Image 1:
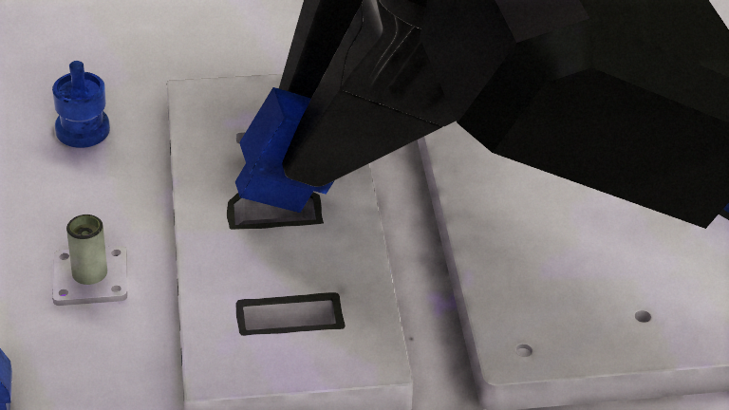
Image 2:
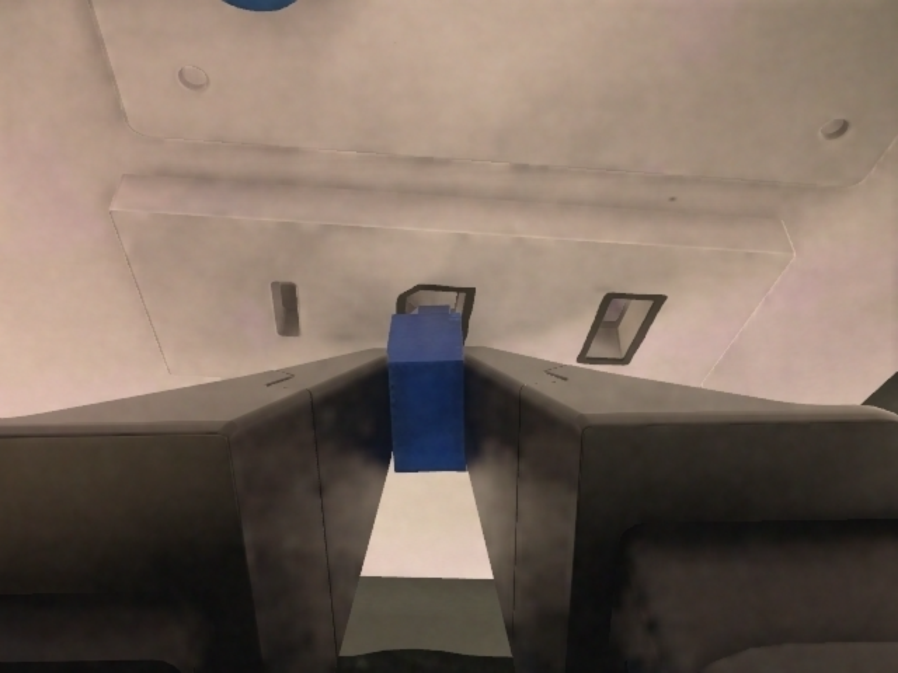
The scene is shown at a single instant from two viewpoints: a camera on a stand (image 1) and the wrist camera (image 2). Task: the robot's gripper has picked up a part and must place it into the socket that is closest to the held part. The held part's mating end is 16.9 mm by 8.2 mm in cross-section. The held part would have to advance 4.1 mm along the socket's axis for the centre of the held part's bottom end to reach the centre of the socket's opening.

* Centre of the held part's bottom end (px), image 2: (430, 345)
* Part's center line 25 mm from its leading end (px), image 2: (427, 414)
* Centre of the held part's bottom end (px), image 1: (266, 194)
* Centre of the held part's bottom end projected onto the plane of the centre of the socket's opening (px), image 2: (430, 327)
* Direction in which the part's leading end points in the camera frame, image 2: [0.00, -0.44, 0.90]
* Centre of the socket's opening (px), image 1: (274, 207)

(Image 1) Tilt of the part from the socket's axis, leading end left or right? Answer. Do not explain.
Left

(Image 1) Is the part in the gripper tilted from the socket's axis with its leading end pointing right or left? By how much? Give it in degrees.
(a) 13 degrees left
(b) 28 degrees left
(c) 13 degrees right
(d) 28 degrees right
b
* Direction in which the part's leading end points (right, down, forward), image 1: [-0.48, 0.73, 0.49]

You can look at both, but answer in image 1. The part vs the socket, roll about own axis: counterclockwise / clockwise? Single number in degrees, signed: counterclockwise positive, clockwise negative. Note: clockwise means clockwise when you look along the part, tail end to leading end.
8
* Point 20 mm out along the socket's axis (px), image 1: (272, 144)
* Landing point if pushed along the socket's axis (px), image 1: (267, 207)

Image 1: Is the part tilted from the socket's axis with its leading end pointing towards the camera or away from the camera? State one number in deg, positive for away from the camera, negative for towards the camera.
-6

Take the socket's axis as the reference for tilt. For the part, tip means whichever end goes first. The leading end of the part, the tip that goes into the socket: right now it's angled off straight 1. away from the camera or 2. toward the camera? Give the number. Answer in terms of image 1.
2
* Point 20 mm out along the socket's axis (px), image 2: (431, 412)
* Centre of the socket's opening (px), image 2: (432, 322)
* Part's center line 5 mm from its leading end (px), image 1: (276, 179)

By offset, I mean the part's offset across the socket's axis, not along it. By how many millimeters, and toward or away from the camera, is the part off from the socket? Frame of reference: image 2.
1.7 mm away from the camera.

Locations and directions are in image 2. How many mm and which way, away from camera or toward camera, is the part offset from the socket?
1.7 mm away from the camera.
